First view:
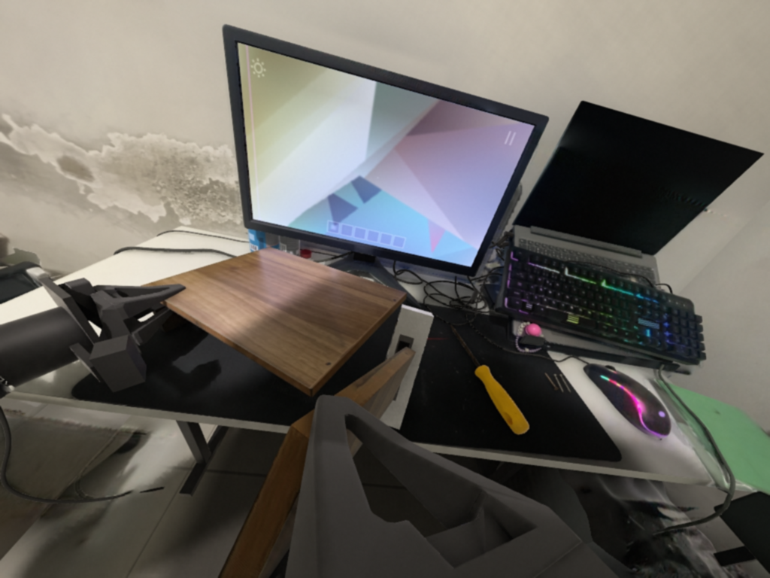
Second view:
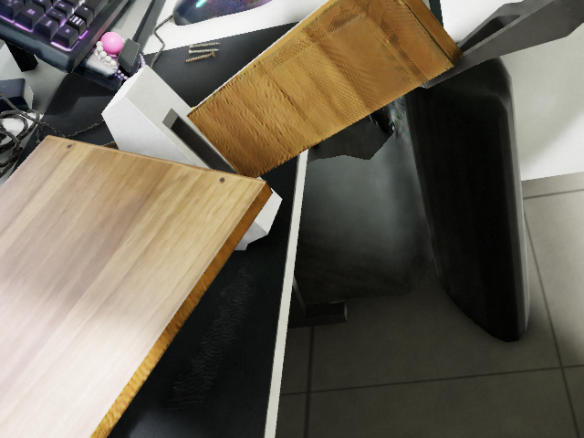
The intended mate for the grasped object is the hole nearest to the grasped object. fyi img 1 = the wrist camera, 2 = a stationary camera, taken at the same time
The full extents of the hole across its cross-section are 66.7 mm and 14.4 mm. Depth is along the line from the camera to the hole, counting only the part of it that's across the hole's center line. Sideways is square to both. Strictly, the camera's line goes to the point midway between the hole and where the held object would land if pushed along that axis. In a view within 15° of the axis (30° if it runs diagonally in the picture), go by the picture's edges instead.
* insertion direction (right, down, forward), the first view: [0.10, -0.07, 0.99]
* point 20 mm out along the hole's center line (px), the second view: (224, 143)
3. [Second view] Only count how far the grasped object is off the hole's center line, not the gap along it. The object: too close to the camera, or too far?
Too far
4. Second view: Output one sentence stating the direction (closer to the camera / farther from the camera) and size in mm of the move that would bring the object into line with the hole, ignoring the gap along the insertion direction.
Move it 2.4 mm closer to the camera.
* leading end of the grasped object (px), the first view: (398, 374)
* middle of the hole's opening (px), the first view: (397, 367)
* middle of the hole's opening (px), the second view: (206, 153)
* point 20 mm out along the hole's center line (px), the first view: (396, 374)
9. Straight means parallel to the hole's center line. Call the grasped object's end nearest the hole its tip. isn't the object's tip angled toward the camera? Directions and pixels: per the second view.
no
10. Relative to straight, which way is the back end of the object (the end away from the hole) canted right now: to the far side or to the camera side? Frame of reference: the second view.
Camera side
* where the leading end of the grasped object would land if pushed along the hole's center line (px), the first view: (399, 369)
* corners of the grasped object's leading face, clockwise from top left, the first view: (406, 346), (416, 351), (391, 402), (381, 396)
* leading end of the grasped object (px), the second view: (222, 145)
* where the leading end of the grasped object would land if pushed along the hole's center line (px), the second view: (208, 153)
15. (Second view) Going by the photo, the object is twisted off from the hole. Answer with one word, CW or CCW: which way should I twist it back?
CCW
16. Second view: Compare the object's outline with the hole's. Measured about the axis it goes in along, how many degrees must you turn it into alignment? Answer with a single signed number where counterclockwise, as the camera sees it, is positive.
+9 degrees
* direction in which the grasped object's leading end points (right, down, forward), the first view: [0.27, 0.10, 0.96]
